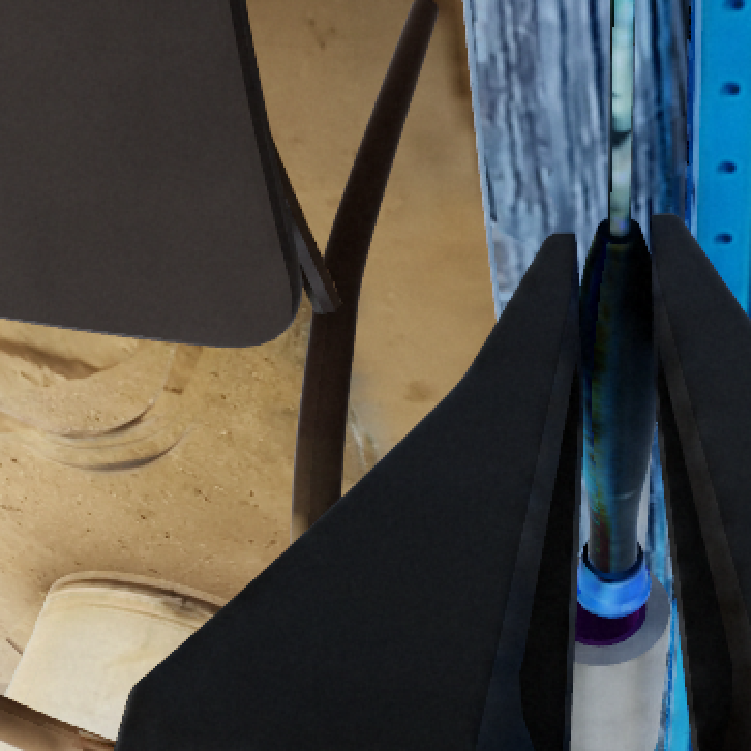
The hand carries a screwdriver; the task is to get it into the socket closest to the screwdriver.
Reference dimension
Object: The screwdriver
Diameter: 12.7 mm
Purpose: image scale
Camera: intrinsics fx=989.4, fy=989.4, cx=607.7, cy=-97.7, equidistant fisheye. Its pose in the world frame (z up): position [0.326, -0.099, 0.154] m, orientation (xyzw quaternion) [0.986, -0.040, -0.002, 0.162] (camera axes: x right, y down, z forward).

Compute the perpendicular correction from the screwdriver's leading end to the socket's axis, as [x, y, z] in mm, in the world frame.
[-2.1, 0.2, -0.2]
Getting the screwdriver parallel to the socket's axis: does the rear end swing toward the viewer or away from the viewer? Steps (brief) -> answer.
If it were straight, the screwdriver would be seen about 32° from end-on
It's seen about 27° from end-on
Its rear end leans 32 - 27 = 5° toward the viewer, so its leading end points away from the viewer
Final answer: Away
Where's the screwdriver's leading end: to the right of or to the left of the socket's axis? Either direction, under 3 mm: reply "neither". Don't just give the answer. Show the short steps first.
Leading end at (611, 587), socket at (599, 608)
Gap along the axis ≈ 7.6 mm
Pushed straight in, it lands at (611, 609)
Its miss has a component of 12.3 px to the right
Scale that way ≈ 5.85 px/mm
Offset = 12.3 / 5.85 = 2.1 mm
Final answer: neither
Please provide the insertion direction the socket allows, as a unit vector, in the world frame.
[-0.08, -1.00, 0.00]
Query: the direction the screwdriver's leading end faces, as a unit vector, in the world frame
[-0.08, -0.99, -0.08]
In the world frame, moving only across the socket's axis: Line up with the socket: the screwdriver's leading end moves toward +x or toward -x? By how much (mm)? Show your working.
Move to the right ≈ -2.1 mm, along [1.00, -0.08, 0.01]
Move away from the viewer ≈ 0.2 mm, along [0.01, 0.00, -1.00]
x: -2.1 × 1.0 + 0.2 × 0.01 = -2.1 mm
Final answer: -x, 2.1 mm
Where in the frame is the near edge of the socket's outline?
(599, 641)
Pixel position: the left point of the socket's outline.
(558, 607)
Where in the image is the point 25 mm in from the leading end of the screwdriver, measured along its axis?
(613, 515)
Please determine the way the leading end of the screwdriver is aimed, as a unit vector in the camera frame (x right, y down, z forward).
[-0.01, 0.92, 0.39]
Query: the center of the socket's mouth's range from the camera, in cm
18.5 cm
